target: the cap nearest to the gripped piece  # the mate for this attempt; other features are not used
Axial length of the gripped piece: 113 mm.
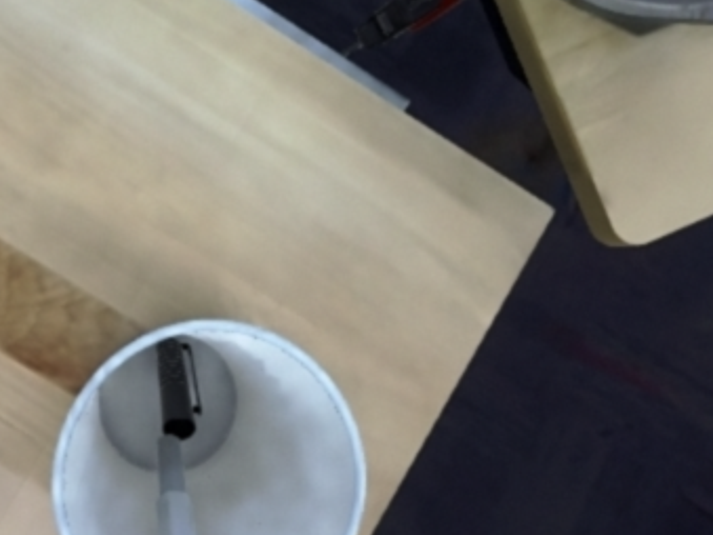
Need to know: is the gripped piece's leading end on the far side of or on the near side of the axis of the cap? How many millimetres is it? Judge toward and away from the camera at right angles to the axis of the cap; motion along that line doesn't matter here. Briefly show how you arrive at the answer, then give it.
Leading end at (168, 444), cap at (179, 429)
Gap along the axis ≈ 5.4 mm
Pushed straight in, it lands at (167, 432)
Its miss has a component of 2.1 px to the far side
Scale that way ≈ 1.94 px/mm
Offset = 2.1 / 1.94 = 1.1 mm
Final answer: Far side, 1.1 mm

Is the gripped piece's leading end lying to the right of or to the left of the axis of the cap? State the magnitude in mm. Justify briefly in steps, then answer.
Leading end at (168, 444), cap at (179, 429)
Gap along the axis ≈ 5.4 mm
Pushed straight in, it lands at (167, 432)
Its miss has a component of 12.3 px left
Scale that way ≈ 2.74 px/mm
Offset = 12.3 / 2.74 = 4.5 mm
Final answer: Left, 4.5 mm

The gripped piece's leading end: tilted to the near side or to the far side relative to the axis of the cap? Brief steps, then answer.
Leading end at (168, 444)
30 mm back along its center line: (174, 511)
If it were straight, that would be at (175, 519)
The difference has a component of 7.1 px to the near side
At about 2.03 px/mm, that's 7.1 / 2.03 = 3.5 mm
Its tail end leans asin(3.5 / 30) = 7° that way, so its leading end points to the far side
Final answer: Far side

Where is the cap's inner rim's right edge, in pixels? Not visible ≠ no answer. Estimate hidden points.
(193, 427)

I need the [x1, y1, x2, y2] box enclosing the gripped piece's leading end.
[156, 434, 180, 453]

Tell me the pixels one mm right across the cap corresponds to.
2.7

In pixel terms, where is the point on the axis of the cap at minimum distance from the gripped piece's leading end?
(180, 440)
